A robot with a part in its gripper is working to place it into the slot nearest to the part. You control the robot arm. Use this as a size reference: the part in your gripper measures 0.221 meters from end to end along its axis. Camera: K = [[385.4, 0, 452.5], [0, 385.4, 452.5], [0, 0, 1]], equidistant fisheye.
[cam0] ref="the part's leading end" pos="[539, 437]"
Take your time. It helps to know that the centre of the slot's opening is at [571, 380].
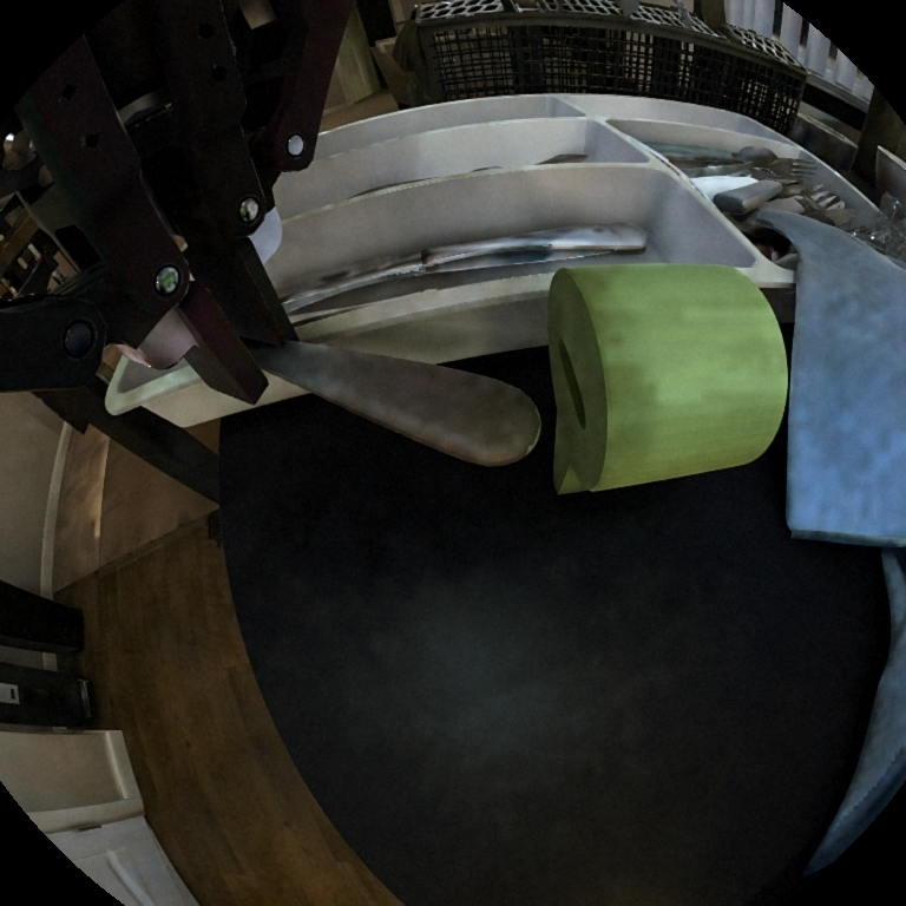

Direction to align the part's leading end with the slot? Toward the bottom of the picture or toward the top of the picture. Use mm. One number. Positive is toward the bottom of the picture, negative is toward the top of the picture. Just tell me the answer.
-10.8
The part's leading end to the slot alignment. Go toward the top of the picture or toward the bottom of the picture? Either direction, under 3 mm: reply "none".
Up
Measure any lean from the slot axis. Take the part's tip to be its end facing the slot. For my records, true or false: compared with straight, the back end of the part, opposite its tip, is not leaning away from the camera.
False
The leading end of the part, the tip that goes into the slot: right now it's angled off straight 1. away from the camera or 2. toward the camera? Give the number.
2
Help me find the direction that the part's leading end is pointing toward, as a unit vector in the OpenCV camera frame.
[0.93, 0.32, -0.19]
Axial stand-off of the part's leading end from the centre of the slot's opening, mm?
8.2 mm
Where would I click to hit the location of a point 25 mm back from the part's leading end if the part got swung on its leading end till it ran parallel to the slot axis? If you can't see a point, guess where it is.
[422, 453]
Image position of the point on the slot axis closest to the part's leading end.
[532, 385]
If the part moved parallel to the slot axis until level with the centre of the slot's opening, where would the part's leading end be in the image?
[576, 431]
